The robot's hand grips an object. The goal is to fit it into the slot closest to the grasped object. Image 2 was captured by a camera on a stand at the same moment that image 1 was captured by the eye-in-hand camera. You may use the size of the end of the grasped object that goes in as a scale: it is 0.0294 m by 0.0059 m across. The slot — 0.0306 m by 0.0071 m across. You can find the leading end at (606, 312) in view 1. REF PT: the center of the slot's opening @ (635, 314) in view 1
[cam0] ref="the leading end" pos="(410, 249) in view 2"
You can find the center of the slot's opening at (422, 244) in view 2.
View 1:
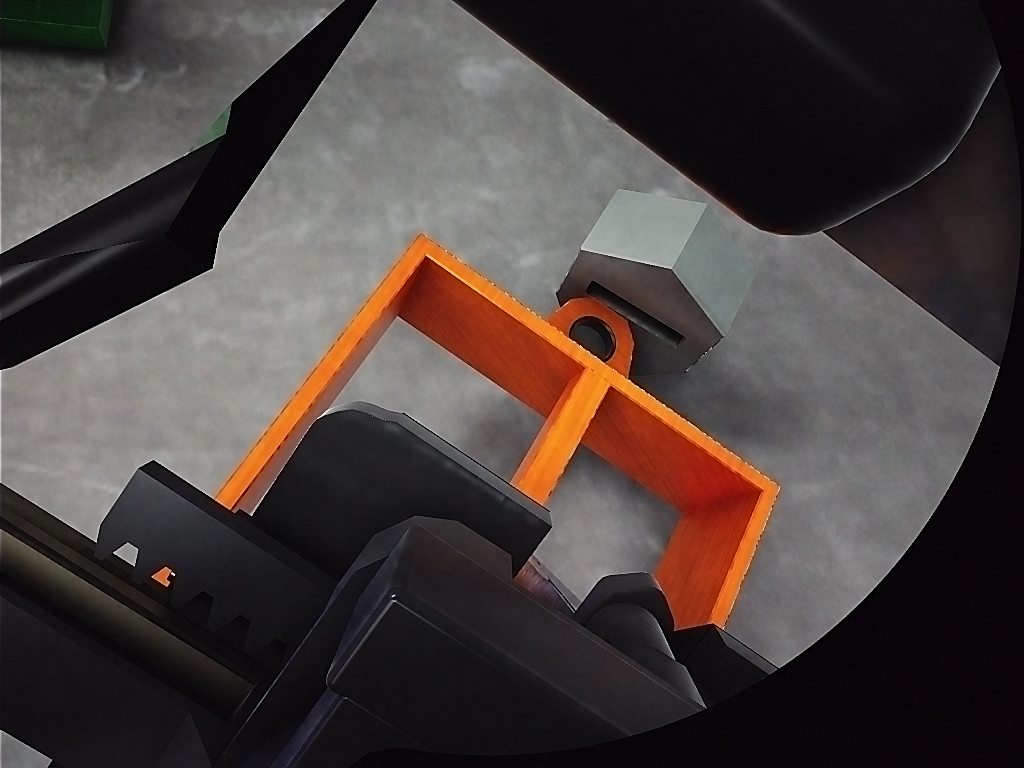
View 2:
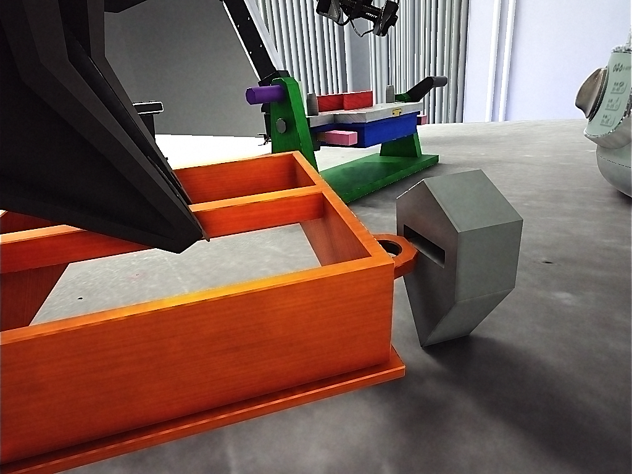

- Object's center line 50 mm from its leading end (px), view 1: (523, 453)
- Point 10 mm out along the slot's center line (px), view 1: (619, 341)
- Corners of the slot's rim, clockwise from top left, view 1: (592, 279), (686, 337), (676, 348), (584, 292)
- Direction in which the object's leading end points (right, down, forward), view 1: [0.48, -0.77, 0.42]
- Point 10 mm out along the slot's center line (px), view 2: (398, 249)
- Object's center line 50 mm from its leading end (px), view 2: (291, 273)
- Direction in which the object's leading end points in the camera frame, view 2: [0.96, -0.18, 0.19]
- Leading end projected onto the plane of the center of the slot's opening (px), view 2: (413, 248)
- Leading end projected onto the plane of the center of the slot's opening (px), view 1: (608, 309)

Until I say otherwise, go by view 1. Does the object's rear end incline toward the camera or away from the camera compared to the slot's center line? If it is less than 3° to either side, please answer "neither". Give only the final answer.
neither

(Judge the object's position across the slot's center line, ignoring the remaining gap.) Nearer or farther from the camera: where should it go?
nearer

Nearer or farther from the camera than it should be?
farther

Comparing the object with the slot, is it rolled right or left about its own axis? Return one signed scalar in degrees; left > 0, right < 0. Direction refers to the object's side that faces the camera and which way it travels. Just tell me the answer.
-7

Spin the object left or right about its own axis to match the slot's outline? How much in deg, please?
Left, 7°

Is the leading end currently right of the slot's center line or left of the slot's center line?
Left

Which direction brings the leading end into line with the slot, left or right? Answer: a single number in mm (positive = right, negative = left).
7.2
